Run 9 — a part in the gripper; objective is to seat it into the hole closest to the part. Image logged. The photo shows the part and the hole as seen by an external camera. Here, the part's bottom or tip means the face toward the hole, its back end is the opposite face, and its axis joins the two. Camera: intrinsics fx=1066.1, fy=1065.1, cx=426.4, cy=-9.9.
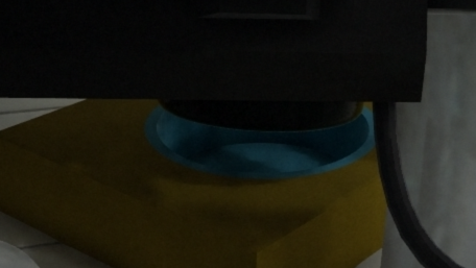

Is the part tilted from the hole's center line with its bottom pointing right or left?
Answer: left
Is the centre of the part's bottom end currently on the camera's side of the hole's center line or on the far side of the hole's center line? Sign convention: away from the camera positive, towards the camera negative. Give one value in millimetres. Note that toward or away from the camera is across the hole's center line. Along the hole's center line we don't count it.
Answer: -13.4
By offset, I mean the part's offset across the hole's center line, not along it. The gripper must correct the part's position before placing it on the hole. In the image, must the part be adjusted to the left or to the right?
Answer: To the right
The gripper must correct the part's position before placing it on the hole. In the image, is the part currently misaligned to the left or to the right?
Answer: To the left
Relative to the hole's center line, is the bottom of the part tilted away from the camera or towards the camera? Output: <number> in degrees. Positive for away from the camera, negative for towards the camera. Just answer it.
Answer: -11
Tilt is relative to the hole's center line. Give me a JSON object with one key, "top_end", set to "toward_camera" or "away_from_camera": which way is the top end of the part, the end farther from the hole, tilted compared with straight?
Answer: {"top_end": "away_from_camera"}
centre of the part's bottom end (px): (260, 109)
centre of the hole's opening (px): (264, 124)
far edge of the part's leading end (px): (260, 89)
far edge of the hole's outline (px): (265, 84)
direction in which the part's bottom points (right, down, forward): [-0.09, 0.99, 0.10]
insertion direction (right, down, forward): [-0.07, 0.95, 0.29]
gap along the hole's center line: 11.7 mm
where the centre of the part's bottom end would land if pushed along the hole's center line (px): (259, 140)
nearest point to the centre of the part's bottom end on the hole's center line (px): (265, 94)
